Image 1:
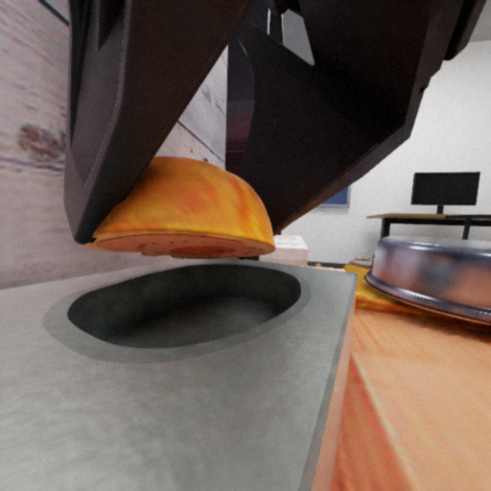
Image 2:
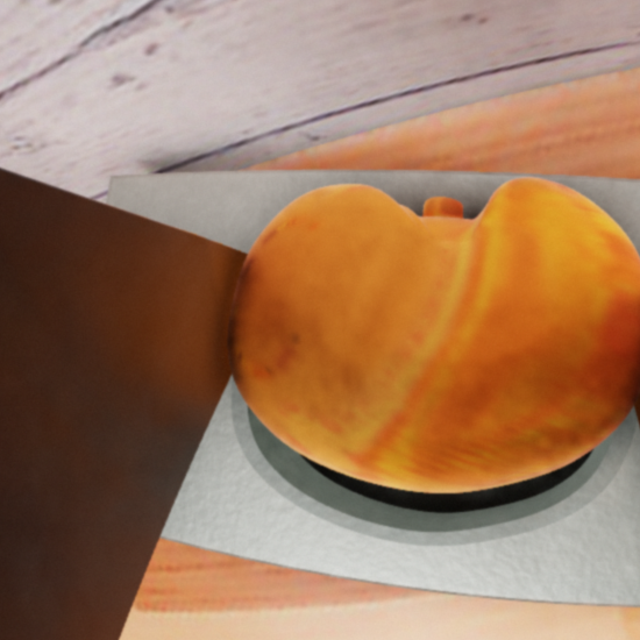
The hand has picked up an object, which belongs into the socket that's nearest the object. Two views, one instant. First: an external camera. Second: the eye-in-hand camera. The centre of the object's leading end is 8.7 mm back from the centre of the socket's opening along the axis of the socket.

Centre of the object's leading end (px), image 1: (198, 252)
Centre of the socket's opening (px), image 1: (211, 284)
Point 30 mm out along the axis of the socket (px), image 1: (213, 181)
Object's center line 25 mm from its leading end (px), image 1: (198, 179)
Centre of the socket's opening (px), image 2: (425, 388)
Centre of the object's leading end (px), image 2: (440, 341)
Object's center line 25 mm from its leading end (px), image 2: (449, 297)
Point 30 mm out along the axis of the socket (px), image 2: (384, 394)
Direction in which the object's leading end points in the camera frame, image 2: [-0.02, 0.28, 0.96]
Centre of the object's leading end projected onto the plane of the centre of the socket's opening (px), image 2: (447, 343)
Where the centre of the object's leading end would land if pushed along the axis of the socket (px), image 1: (198, 278)
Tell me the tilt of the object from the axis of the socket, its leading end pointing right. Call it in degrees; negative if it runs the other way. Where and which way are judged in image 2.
-11
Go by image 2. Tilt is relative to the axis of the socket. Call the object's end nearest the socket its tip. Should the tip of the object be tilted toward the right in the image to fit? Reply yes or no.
yes
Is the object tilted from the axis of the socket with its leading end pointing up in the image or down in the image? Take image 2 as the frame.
Down
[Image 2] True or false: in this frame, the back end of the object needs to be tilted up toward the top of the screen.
False
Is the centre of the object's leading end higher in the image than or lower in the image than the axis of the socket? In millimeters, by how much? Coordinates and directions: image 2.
Higher, 7.7 mm
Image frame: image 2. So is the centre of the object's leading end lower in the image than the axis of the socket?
No
